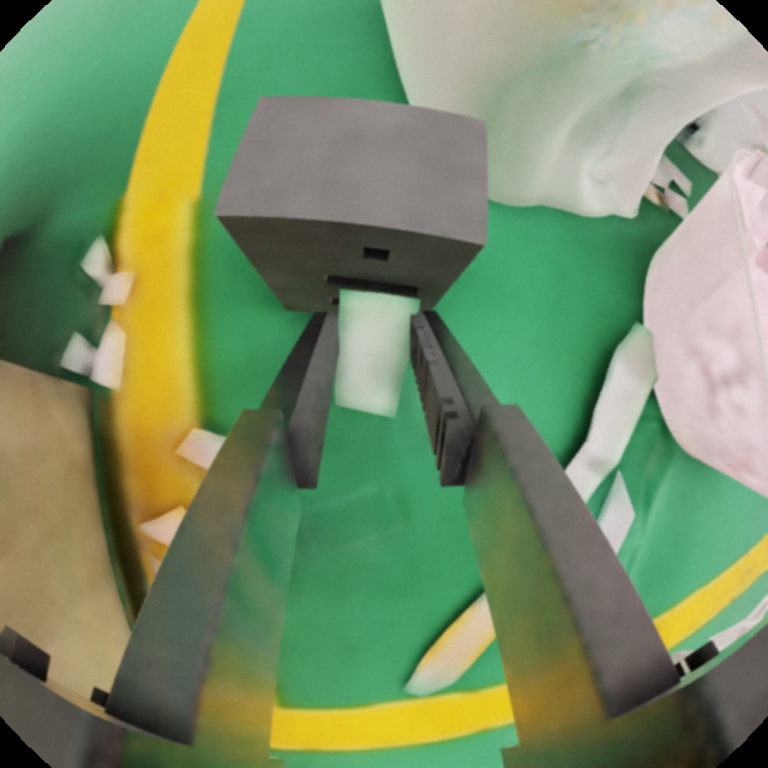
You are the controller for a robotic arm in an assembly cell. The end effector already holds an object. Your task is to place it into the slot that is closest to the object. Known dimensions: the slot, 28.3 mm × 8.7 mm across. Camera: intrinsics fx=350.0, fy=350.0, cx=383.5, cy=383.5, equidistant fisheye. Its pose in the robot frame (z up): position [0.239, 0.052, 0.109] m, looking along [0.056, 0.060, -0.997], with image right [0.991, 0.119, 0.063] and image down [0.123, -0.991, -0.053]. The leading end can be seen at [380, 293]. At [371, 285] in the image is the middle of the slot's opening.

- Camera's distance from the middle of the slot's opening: 10.6 cm
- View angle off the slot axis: 71°
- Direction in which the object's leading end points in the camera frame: [0.14, -0.98, -0.15]
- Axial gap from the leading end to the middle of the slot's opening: 3.8 mm
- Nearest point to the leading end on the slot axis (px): [370, 297]
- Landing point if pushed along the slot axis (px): [382, 281]
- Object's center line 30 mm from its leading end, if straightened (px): [367, 399]

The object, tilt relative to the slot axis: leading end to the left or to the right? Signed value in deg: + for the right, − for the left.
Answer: 1

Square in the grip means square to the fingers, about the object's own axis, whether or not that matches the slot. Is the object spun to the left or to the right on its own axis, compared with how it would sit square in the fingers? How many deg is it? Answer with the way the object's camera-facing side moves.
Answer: Left, 7°

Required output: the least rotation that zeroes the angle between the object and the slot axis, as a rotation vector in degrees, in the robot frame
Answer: [-12, 0, 1]

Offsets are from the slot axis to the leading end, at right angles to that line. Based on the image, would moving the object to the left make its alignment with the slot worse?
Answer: No

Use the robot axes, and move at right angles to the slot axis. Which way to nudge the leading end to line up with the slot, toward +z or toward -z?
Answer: -z

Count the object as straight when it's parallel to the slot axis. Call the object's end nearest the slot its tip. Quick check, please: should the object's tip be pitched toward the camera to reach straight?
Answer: No

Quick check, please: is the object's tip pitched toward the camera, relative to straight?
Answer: Yes

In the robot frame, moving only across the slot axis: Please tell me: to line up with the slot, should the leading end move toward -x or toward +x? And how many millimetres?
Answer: -x, 2.9 mm

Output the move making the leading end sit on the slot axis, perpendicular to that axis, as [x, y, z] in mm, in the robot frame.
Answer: [-2.9, 0.0, -4.8]

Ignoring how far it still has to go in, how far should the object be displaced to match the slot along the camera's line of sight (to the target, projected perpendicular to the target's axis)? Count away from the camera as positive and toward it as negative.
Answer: +4.8 mm

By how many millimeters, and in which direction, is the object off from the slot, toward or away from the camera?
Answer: 4.8 mm toward the camera

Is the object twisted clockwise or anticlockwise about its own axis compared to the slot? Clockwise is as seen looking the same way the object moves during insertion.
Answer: Anticlockwise

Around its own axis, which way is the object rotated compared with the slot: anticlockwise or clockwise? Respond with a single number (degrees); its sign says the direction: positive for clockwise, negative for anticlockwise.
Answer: -7
